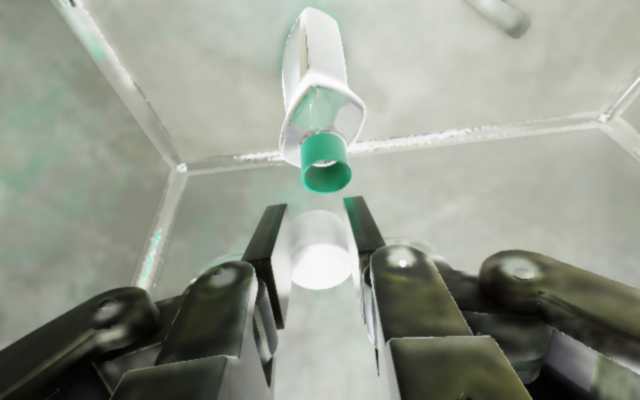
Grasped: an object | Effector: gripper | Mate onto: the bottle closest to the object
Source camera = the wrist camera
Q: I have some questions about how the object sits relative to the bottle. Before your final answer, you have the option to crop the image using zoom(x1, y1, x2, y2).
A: zoom(190, 90, 400, 300)
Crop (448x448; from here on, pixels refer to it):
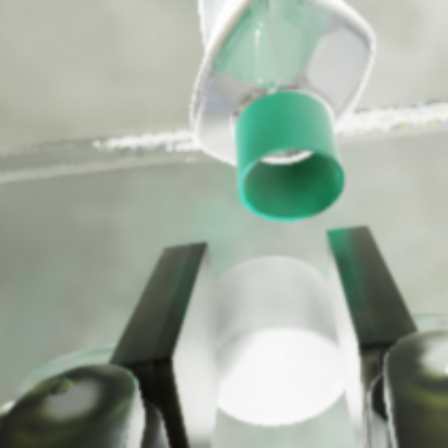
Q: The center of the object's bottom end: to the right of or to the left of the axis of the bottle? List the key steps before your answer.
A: Leading end at x=270, y=306, bottle at x=291, y=186
Gap along the axis ≈ 17.7 mm
Pushed straight on, it lands at x=263, y=232
Its miss has a component of 33.0 px to the left
Scale that way ≈ 5.09 px/mm
Offset = 33.0 / 5.09 = 6.5 mm
Answer: left
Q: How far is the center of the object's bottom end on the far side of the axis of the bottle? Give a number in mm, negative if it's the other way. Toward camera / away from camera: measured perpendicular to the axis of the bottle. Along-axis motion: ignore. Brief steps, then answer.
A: Leading end at x=270, y=306, bottle at x=291, y=186
Gap along the axis ≈ 17.7 mm
Pushed straight on, it lands at x=263, y=232
Its miss has a component of 42.2 px further from the camera
Scale that way ≈ 3.33 px/mm
Offset = 42.2 / 3.33 = 12.7 mm
Answer: 12.7
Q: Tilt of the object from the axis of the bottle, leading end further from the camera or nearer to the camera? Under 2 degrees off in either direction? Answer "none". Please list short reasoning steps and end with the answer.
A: If it were straight, the object would be seen about 58° from end-on
It's seen about 41° from end-on
Its rear end leans 58 - 41 = 17° nearer to the camera, so its leading end points further from the camera
Answer: further
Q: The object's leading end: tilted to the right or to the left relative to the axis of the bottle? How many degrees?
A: 2 degrees left
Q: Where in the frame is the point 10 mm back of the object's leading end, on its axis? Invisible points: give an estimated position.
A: x=275, y=344
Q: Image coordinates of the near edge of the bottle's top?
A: x=288, y=146
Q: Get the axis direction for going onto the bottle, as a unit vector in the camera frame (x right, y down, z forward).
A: [-0.09, -0.78, 0.62]
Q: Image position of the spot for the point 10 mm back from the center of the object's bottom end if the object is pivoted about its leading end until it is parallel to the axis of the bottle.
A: x=275, y=355
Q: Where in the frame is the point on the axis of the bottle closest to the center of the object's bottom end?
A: x=302, y=262
